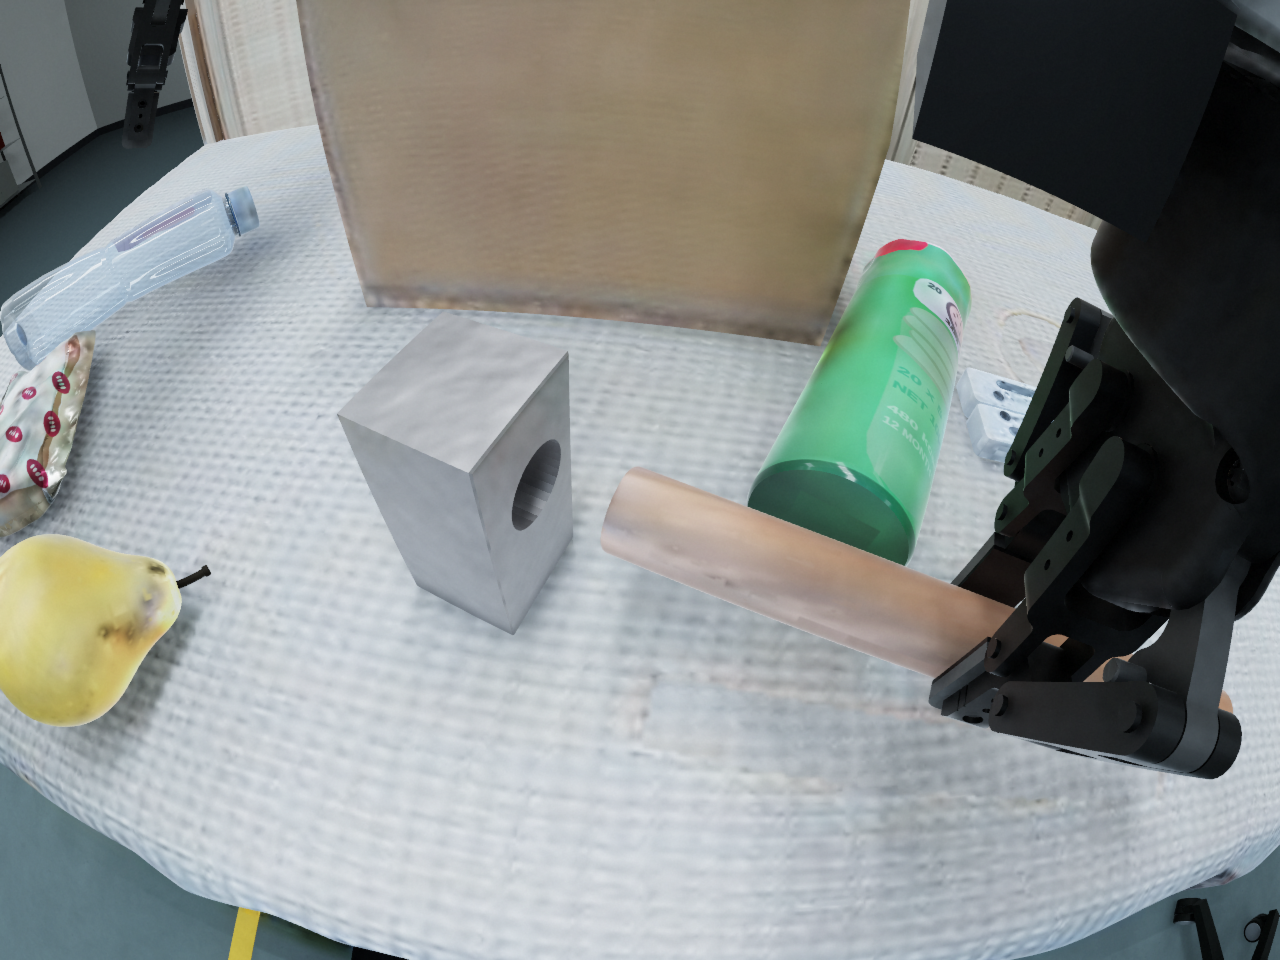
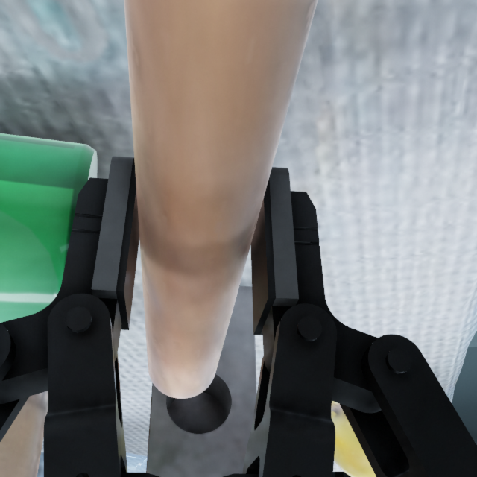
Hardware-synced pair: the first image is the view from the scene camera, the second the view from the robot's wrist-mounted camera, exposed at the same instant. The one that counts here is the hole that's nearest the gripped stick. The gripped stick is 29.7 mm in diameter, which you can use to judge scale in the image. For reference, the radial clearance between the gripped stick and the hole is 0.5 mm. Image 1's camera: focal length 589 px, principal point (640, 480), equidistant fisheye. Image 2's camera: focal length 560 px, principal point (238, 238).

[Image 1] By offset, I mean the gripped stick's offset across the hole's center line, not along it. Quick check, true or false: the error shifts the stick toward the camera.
False

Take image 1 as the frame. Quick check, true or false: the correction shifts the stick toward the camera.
True

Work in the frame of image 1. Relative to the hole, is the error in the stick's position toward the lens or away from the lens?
Away from the lens

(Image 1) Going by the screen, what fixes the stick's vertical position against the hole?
Bring it lower

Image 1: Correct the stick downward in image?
Yes

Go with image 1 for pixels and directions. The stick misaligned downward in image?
No
